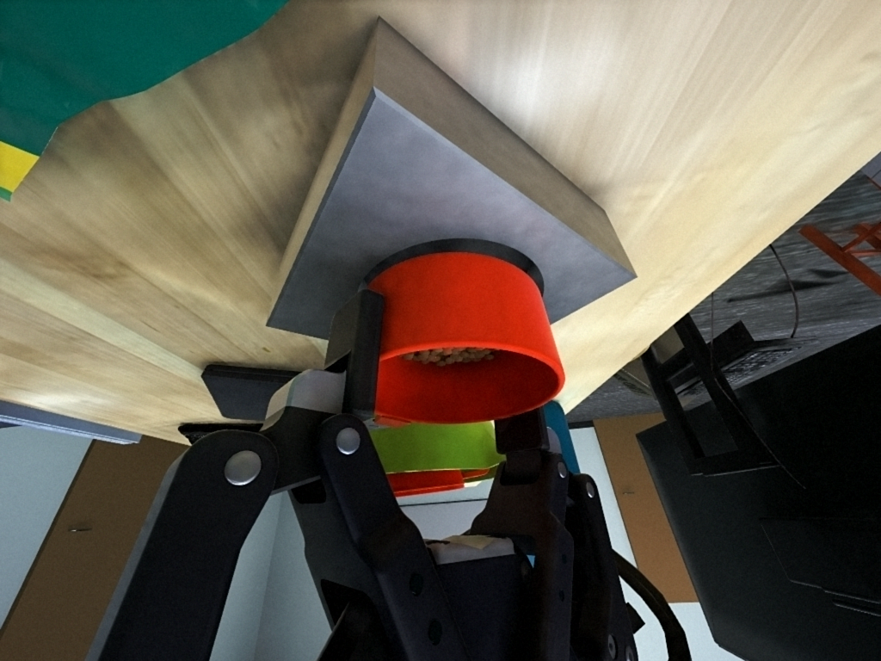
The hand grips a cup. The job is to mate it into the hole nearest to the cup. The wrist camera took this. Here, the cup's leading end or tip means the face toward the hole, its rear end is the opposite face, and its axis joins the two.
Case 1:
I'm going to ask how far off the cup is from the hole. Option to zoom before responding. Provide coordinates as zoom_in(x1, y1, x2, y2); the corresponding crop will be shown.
zoom_in(230, 100, 600, 470)
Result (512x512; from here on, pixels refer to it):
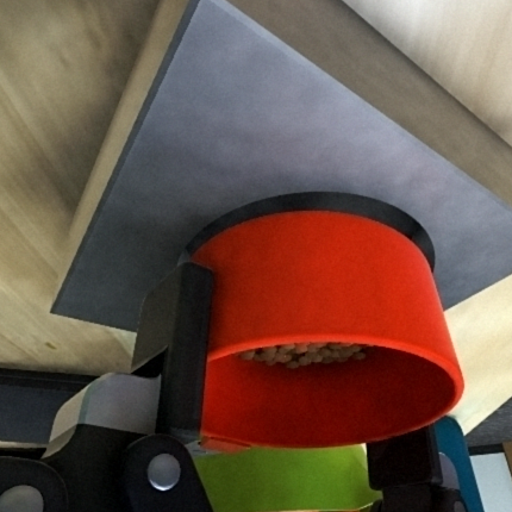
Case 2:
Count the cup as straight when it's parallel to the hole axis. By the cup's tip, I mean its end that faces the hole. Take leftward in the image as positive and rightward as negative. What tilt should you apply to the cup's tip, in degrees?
2.6°
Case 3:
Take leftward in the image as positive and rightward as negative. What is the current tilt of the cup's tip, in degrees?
-2.6°
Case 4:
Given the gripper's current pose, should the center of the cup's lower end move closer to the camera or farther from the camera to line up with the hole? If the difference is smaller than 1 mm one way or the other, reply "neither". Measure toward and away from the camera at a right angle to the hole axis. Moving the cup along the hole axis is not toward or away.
farther
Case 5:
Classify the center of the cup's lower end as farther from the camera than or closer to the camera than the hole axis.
closer
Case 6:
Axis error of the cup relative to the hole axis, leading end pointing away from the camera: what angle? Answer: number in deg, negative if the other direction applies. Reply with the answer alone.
2.1
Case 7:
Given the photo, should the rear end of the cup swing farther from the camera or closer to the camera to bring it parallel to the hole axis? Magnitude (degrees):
2.1 degrees farther
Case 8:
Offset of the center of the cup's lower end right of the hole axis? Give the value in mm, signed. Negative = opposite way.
-0.6
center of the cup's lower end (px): (305, 299)
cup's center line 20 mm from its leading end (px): (308, 361)
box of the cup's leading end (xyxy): [179, 208, 431, 355]
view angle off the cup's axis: 55.6 degrees
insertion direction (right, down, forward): [-0.07, -0.86, 0.50]
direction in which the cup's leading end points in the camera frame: [-0.02, -0.85, 0.53]
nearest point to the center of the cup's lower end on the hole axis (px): (307, 307)
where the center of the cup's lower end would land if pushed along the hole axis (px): (303, 278)
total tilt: 3.3 degrees
